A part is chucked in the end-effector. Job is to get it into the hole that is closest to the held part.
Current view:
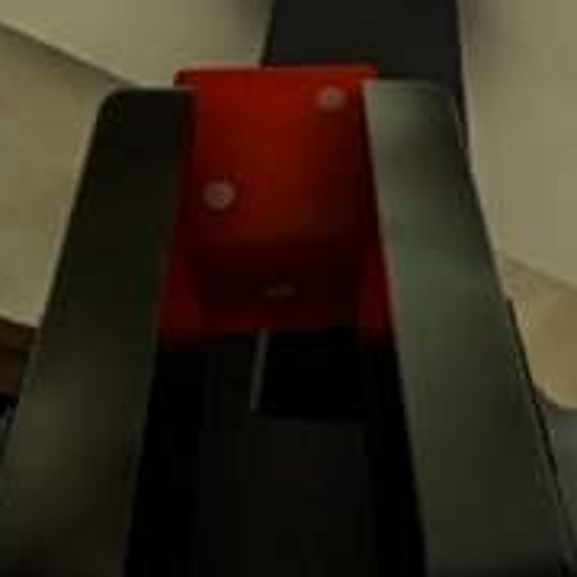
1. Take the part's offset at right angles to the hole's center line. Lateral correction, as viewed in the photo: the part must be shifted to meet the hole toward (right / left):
Right
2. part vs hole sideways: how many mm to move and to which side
6 mm, right
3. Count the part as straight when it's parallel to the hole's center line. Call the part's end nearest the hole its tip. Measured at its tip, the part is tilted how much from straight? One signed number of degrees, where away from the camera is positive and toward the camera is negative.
+14°
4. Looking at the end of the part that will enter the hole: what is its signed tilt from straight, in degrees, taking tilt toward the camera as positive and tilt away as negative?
-14°
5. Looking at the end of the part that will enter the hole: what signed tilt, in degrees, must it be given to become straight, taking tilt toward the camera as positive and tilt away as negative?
14°
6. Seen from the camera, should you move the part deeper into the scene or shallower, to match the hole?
Deeper
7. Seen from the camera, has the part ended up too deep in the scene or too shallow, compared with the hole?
Too shallow
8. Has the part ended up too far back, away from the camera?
No
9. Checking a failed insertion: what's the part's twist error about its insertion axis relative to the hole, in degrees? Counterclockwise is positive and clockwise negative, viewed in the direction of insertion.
7°
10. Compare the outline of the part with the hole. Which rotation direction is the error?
Counterclockwise
